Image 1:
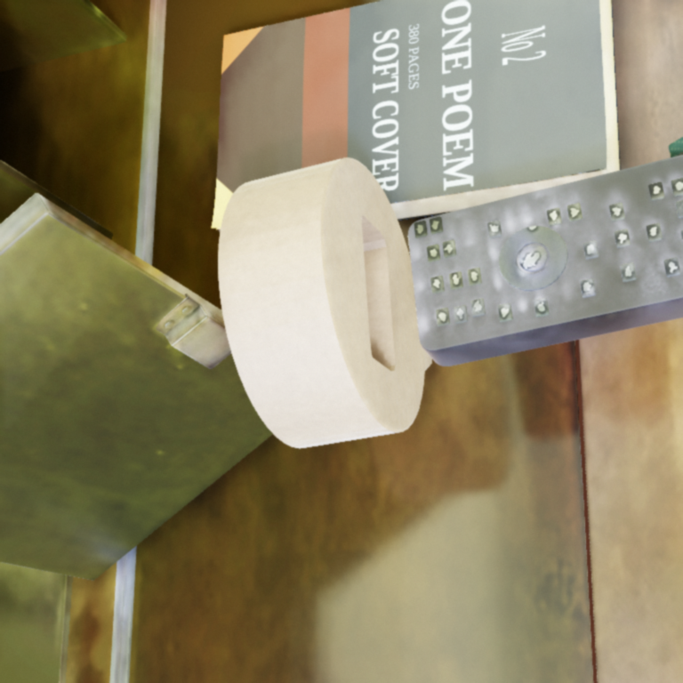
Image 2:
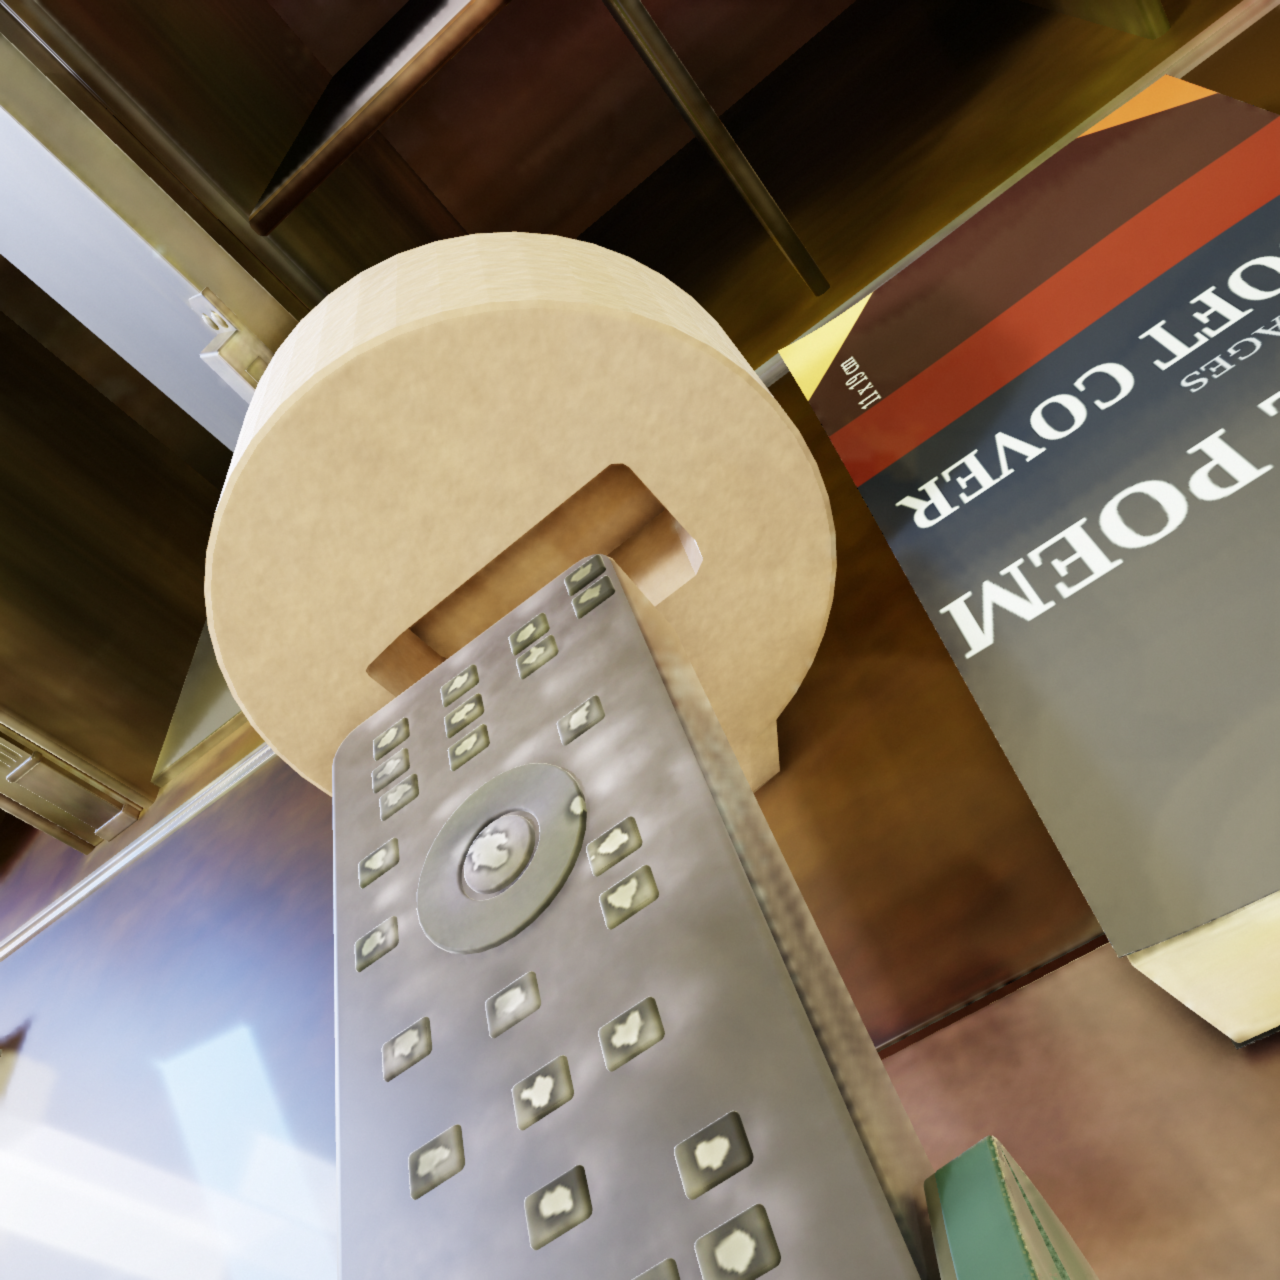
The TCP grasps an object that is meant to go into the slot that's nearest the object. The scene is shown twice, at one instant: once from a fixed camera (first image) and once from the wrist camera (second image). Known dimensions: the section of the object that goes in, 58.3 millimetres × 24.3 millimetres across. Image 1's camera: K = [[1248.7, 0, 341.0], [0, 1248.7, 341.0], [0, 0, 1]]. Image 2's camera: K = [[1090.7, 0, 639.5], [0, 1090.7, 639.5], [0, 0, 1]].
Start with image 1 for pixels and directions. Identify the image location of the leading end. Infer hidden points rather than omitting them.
[420, 296]

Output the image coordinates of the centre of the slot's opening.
[378, 294]

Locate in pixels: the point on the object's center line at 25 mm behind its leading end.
[480, 283]

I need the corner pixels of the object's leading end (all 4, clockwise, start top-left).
[405, 226], [422, 248], [435, 367], [419, 348]

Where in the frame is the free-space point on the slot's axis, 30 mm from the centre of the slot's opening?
[447, 280]

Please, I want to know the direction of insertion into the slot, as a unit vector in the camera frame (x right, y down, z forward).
[-0.92, 0.18, 0.35]

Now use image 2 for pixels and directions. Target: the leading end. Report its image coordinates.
[504, 683]

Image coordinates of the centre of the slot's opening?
[536, 614]

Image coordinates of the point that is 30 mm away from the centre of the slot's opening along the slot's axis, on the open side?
[554, 712]

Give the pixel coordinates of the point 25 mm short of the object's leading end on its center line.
[526, 778]

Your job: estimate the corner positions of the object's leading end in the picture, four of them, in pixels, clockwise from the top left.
[337, 736], [592, 546], [667, 630], [426, 805]

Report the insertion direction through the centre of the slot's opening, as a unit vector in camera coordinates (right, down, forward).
[-0.18, -0.55, 0.82]

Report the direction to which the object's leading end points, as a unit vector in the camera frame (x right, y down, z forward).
[-0.23, -0.55, 0.80]

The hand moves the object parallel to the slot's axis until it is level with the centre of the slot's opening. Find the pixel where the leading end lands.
[496, 621]

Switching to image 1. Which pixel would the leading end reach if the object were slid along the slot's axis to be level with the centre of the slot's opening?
[376, 305]

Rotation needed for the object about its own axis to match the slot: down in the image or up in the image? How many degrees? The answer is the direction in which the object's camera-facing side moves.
3 degrees down

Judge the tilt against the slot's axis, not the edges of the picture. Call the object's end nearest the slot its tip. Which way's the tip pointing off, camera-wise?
Toward the camera.

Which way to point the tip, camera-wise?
Away from the camera.

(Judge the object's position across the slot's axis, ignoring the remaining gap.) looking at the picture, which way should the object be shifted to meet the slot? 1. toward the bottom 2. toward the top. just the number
2

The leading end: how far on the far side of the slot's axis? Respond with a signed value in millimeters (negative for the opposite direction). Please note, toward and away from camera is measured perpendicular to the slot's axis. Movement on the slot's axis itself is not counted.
-6

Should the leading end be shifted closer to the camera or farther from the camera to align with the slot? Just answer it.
Farther

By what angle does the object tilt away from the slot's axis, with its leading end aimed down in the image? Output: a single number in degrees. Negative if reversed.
+1

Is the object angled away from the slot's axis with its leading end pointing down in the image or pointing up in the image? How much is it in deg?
1 degree down

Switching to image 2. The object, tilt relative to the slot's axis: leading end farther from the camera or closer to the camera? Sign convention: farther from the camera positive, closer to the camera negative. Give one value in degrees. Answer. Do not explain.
-1

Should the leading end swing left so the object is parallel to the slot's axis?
No
